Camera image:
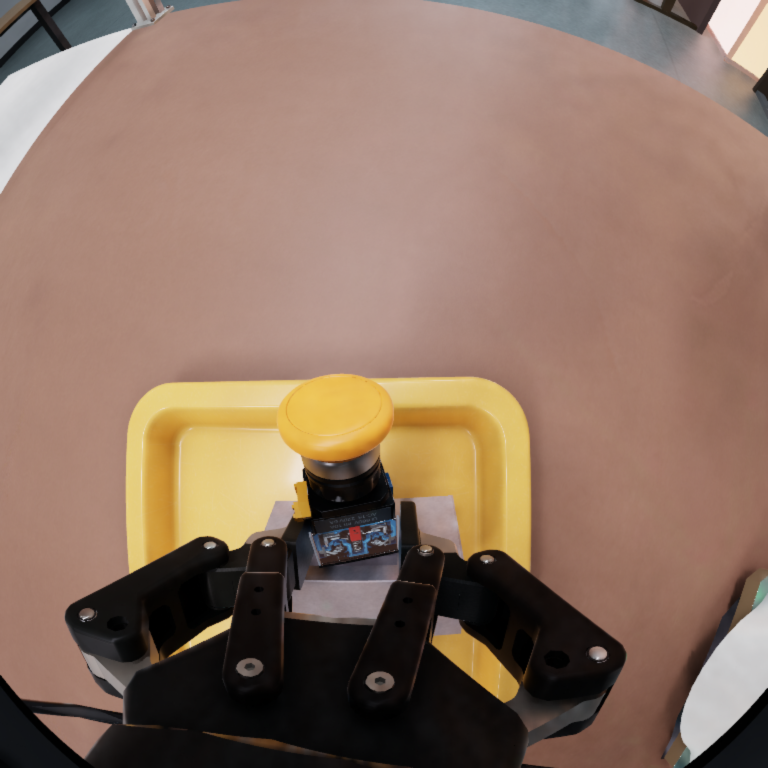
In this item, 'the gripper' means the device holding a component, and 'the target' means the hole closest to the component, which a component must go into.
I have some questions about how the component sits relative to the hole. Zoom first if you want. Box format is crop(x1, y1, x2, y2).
crop(210, 320, 550, 660)
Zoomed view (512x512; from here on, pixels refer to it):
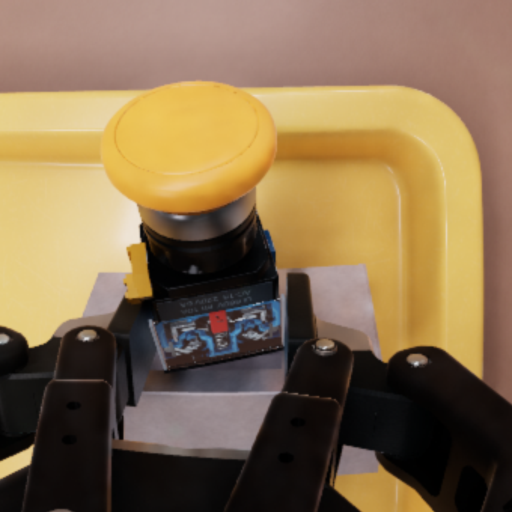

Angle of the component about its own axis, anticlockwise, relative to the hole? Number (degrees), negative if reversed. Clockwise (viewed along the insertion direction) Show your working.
Across its leading end, its midline runs from (158, 335) to (275, 312)
Matched to the hole, that would run from (158, 323) to (277, 324)
So it's rolled about 14° anticlockwise
Answer: 14

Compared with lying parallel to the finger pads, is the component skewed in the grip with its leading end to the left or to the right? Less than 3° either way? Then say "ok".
ok

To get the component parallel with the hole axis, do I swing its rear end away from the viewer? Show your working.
If it were straight, the component would be seen about 46° from end-on
It's seen about 33° from end-on
Its rear end leans 46 - 33 = 13° toward the viewer, so its leading end points away from the viewer
Answer: yes

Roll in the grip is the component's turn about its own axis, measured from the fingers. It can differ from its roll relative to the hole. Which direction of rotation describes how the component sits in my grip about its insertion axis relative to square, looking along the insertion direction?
Counterclockwise

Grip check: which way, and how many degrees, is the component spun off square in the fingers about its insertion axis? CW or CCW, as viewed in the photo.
CCW 15°

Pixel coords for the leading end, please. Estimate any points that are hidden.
(217, 324)

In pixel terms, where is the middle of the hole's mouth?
(218, 333)

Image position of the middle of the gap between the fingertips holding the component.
(222, 302)

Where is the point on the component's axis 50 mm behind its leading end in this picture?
(199, 212)

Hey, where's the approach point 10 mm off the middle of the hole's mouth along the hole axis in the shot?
(214, 310)

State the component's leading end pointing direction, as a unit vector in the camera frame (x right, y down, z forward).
[0.04, 0.82, 0.58]

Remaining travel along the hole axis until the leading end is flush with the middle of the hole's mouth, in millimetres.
3.6 mm

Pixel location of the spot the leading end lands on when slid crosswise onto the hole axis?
(217, 325)

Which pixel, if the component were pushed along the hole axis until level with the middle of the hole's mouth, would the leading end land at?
(218, 332)
